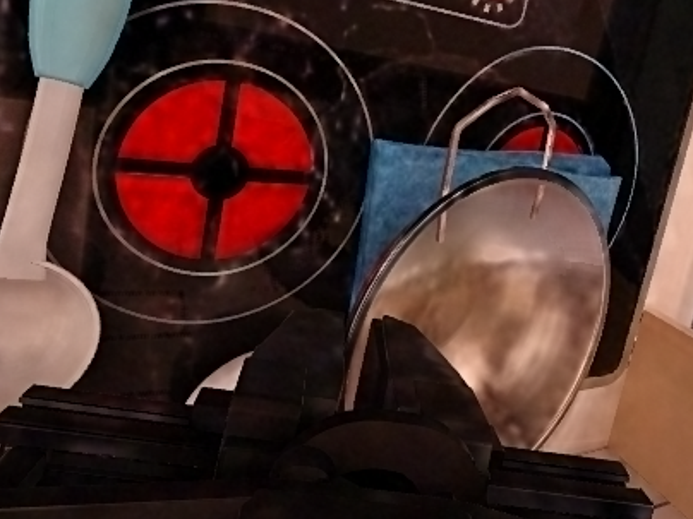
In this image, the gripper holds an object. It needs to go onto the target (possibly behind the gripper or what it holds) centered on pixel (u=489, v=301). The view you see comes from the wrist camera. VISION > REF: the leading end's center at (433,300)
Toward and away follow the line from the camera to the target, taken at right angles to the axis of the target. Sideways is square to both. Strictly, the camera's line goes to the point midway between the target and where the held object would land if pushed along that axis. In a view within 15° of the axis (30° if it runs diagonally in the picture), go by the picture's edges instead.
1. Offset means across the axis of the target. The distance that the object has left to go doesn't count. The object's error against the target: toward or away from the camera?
Toward
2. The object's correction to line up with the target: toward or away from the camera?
Away
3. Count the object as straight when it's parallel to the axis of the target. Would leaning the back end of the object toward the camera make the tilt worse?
No
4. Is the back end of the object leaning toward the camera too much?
No
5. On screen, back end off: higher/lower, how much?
Higher, 6°
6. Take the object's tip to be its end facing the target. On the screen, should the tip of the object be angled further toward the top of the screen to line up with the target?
Yes
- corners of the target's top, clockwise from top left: (378,142), (627,163), (567,415), (324,468)
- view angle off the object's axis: 47°
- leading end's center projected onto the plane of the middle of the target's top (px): (415,283)
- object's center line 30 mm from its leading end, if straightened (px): (488,352)
